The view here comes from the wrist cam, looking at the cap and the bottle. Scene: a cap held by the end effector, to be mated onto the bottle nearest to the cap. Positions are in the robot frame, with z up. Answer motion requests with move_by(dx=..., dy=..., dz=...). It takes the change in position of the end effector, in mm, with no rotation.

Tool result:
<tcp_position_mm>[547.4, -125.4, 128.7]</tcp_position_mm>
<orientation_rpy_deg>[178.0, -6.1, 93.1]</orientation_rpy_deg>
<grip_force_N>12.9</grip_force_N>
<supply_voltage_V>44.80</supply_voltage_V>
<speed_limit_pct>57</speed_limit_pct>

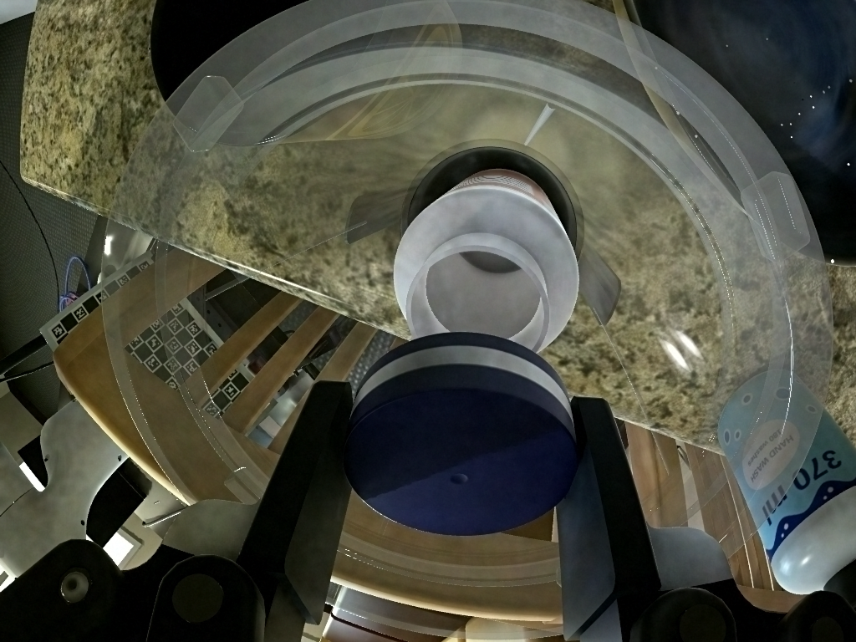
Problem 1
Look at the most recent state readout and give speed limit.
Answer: 57%
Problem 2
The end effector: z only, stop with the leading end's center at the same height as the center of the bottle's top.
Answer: move_by(dx=0.0, dy=0.0, dz=-21.5)
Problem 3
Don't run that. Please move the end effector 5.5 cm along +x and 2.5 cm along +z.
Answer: move_by(dx=55.0, dy=0.0, dz=25.0)
